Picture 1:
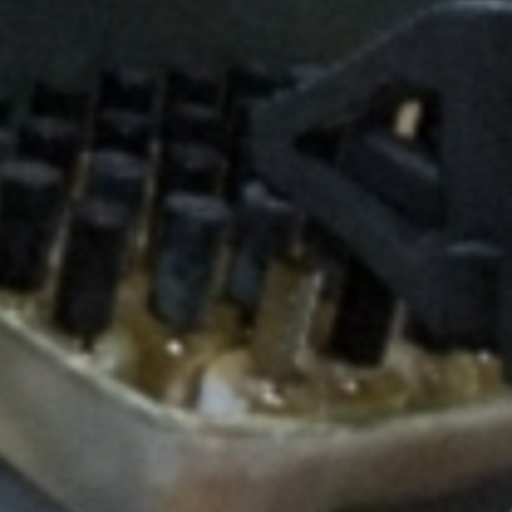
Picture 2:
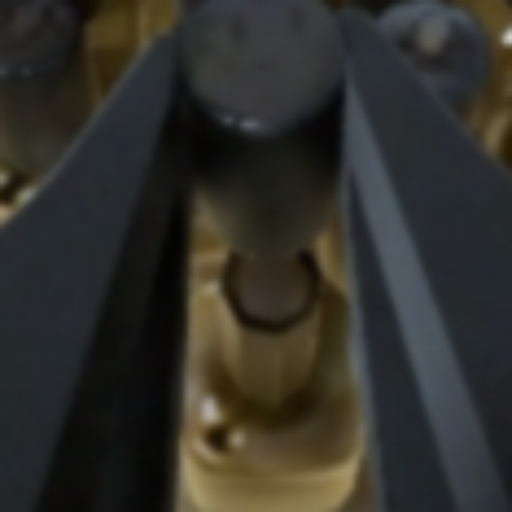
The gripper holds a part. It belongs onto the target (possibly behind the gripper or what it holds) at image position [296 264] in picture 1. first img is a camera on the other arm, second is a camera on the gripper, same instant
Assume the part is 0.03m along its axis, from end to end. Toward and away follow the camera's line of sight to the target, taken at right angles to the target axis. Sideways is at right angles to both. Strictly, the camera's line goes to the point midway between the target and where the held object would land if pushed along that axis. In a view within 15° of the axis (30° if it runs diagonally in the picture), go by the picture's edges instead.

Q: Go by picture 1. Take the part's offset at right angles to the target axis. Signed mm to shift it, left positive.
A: -3.5 mm
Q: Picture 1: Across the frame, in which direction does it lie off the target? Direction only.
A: left
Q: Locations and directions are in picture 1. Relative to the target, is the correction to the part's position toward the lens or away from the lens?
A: Toward the lens
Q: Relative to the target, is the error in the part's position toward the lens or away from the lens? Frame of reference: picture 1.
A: Away from the lens
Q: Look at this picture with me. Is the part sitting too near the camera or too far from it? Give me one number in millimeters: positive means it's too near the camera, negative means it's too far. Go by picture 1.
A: -2.5 mm
